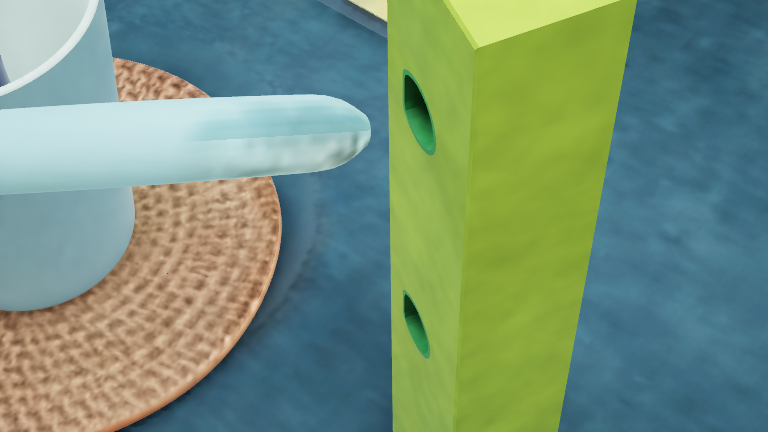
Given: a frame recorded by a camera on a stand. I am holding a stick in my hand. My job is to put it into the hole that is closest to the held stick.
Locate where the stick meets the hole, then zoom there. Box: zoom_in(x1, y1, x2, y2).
zoom_in(160, 0, 520, 360)
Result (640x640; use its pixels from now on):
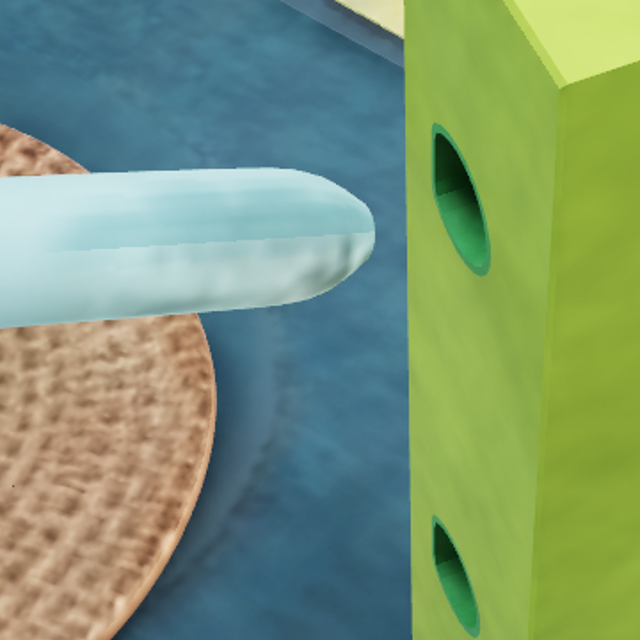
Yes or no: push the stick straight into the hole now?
No. Swing the stick's rear end 13° down in the image and 18° farther from the camera, pivoting on its leading end. Then slide it straight in.
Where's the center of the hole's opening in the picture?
[456, 199]
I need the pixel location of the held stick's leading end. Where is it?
[359, 231]
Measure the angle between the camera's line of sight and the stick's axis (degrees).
59°
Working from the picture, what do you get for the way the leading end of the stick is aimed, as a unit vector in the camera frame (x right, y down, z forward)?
[0.85, -0.08, 0.52]
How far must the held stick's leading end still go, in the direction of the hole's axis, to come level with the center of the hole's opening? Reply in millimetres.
11.4 mm
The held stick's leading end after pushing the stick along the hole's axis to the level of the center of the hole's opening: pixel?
[455, 198]
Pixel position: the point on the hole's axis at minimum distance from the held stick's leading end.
[360, 232]
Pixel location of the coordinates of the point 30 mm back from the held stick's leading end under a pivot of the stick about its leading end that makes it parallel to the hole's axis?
[96, 321]
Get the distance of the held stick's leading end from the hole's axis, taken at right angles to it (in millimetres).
0.4 mm
